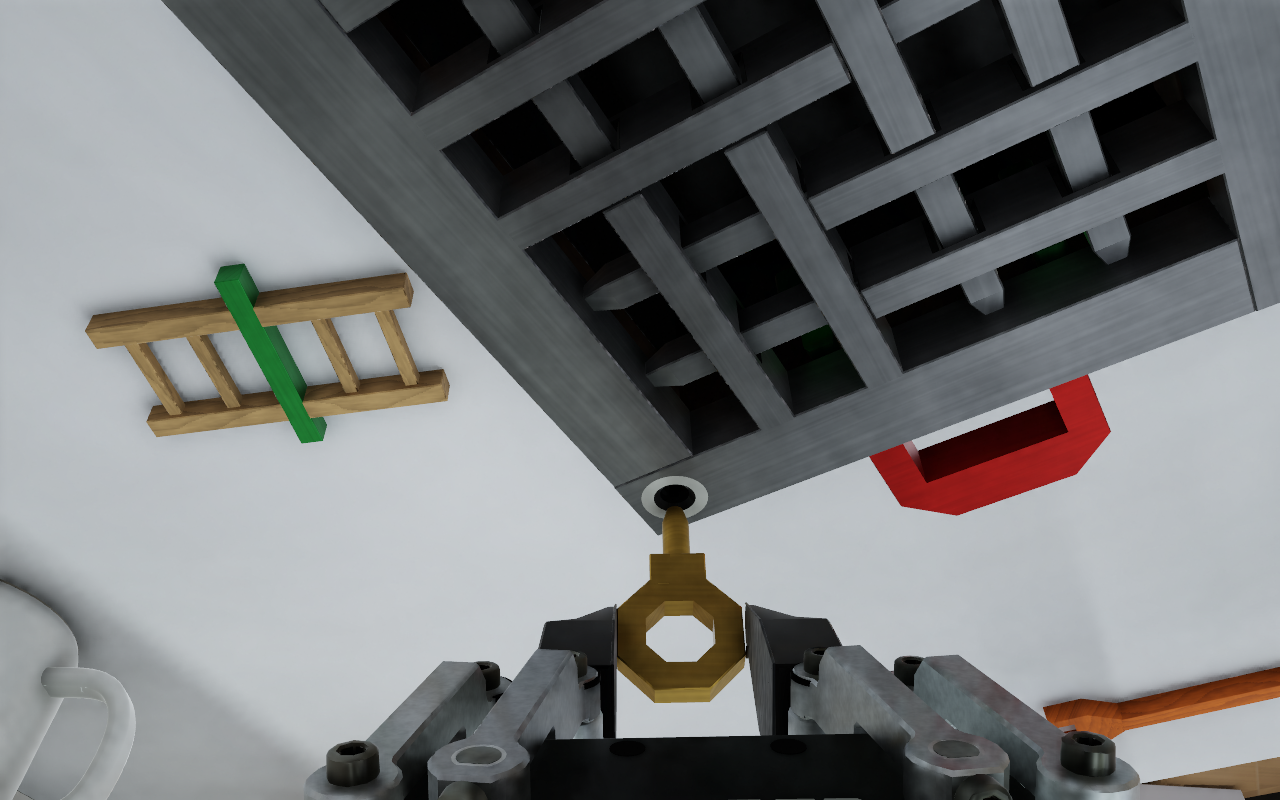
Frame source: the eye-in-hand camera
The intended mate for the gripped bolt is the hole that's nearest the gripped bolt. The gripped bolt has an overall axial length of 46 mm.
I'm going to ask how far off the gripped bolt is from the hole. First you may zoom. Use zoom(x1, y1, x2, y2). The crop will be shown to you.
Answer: zoom(570, 470, 760, 660)
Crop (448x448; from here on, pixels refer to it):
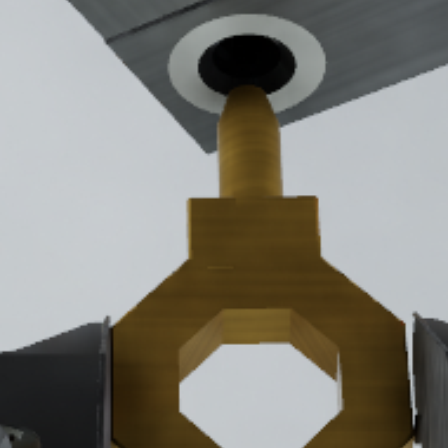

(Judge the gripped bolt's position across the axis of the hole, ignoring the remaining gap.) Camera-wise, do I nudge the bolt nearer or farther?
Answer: nearer

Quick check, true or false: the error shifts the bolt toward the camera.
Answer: False

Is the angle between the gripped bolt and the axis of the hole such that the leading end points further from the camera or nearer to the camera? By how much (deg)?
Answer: Nearer, 4°

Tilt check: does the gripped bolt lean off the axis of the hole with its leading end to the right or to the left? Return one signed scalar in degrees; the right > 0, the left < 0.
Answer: 1

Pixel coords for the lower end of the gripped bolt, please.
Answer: (246, 94)

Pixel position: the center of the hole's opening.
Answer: (247, 66)

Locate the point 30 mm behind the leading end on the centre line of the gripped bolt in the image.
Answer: (258, 371)

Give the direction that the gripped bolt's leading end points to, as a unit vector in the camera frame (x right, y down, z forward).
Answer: [-0.01, -0.75, 0.67]

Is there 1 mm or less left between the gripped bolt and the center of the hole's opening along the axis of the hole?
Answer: Yes

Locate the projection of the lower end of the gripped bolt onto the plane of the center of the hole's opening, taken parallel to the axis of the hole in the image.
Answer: (246, 88)

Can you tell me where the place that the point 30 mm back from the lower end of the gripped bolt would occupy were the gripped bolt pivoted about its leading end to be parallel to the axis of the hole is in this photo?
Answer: (260, 359)
